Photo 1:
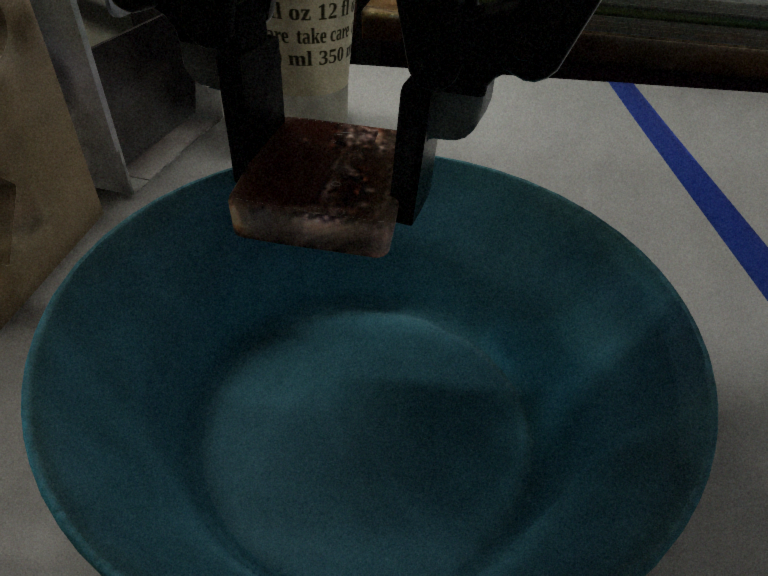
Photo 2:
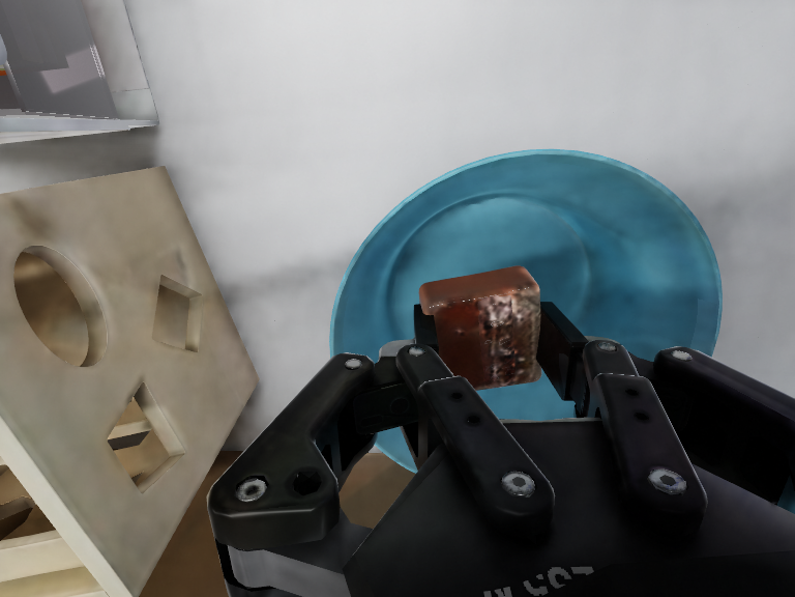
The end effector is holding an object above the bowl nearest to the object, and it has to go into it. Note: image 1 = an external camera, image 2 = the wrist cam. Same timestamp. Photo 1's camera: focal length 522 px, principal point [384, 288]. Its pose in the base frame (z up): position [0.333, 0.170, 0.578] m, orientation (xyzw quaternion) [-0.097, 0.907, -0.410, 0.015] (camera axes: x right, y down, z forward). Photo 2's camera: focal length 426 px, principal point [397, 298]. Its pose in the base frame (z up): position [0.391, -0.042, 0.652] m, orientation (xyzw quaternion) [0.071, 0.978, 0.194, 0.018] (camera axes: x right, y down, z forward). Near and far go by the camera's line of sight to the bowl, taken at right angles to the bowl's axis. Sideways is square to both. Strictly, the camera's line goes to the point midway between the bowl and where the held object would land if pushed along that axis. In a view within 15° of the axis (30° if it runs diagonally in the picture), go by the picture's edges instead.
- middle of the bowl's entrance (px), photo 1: [378, 296]
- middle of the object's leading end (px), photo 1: [327, 201]
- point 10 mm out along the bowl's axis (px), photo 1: [380, 269]
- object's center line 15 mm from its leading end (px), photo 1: [325, 157]
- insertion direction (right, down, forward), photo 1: [-0.05, 0.75, 0.66]
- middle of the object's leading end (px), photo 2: [475, 323]
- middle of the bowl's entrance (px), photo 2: [520, 350]
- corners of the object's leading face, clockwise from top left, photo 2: [413, 281], [526, 262], [531, 361], [430, 376]
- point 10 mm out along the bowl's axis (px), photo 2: [526, 361]
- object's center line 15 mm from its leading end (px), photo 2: [481, 342]
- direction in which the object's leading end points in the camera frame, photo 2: [0.00, -0.43, 0.90]
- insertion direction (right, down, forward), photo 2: [0.01, -0.38, 0.92]
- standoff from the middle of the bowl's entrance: 13.3 mm
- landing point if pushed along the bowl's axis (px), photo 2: [470, 310]
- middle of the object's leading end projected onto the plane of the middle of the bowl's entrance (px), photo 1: [328, 237]
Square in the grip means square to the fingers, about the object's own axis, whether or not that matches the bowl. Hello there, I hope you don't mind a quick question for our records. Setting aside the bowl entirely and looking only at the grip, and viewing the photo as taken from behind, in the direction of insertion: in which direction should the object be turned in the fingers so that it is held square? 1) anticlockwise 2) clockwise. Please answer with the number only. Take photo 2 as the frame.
2
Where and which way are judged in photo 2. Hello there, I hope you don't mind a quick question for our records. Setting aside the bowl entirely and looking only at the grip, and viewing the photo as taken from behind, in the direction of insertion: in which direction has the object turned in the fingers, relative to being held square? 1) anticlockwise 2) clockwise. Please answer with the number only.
1
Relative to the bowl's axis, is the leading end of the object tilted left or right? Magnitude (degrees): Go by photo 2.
right, 1.2 deg
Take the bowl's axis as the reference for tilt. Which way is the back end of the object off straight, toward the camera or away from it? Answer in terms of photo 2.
Away from the camera, by 3.0°.
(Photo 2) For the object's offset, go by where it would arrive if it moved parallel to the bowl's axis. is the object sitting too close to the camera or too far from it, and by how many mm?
too close to the camera, 29.0 mm
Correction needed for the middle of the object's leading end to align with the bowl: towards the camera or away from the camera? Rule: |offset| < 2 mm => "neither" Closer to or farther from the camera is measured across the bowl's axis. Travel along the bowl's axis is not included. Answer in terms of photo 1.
towards
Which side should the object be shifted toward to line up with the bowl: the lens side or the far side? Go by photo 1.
the lens side
